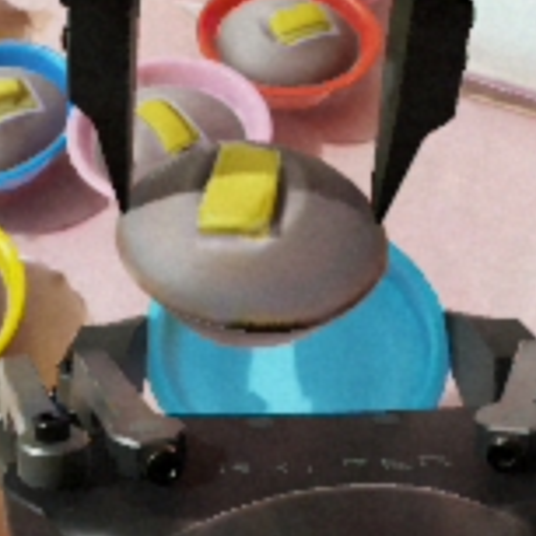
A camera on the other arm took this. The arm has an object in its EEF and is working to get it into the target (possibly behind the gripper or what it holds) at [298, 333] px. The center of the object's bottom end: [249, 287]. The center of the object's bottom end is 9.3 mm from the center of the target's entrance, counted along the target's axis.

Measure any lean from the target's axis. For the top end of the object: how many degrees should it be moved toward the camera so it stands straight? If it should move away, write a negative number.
+13°
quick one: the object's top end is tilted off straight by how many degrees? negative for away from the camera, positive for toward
-13°
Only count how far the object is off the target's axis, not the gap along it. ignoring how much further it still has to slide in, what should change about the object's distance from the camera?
make it closer
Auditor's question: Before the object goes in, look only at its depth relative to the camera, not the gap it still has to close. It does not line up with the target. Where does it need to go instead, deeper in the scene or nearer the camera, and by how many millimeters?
Nearer the camera, 7.0 mm
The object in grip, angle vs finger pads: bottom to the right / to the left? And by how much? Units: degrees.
0 degrees
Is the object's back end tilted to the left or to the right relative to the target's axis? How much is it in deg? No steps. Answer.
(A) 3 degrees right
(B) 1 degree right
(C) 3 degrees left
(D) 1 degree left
A
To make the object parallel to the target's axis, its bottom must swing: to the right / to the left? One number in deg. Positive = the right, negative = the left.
3
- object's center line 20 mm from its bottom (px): [253, 224]
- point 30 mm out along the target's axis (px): [303, 264]
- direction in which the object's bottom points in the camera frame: [-0.09, 0.83, 0.55]
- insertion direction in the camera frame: [-0.04, 0.69, 0.72]
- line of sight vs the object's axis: 46 degrees
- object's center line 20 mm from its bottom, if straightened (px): [248, 238]
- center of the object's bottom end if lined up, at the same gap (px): [299, 313]
